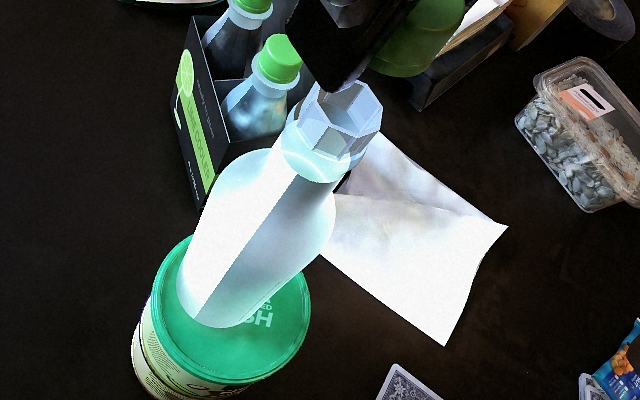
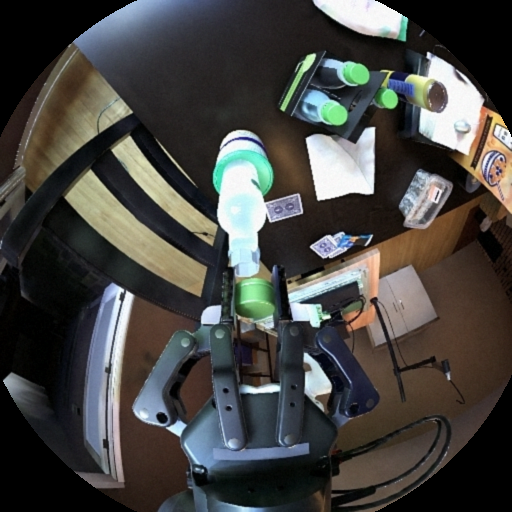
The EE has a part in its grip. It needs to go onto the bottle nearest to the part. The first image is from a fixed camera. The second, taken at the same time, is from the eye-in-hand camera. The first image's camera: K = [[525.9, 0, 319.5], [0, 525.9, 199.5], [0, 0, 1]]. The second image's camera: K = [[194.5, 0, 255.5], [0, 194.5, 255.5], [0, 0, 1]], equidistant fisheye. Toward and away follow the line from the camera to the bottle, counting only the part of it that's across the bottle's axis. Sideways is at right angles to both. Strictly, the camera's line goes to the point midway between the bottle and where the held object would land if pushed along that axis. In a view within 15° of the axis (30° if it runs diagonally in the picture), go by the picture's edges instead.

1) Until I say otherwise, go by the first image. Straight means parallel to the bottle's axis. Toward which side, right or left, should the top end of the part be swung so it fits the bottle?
right

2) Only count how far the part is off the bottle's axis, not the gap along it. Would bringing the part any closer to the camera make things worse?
No

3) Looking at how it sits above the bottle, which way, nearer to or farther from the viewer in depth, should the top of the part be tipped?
Away from the viewer

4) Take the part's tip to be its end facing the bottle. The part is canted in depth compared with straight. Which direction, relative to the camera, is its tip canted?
Away from the camera
